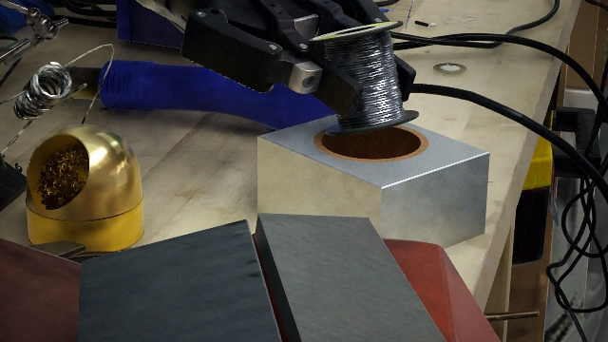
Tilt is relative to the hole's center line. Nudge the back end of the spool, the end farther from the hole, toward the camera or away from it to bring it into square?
Toward the camera
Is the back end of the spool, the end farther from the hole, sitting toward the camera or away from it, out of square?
Away from it
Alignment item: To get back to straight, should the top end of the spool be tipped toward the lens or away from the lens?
The top end should be tipped 11° toward the lens.
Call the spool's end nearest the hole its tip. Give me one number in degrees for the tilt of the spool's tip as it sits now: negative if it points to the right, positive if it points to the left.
-13°
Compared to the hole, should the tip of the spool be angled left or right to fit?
Left.
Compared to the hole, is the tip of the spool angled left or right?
Right.
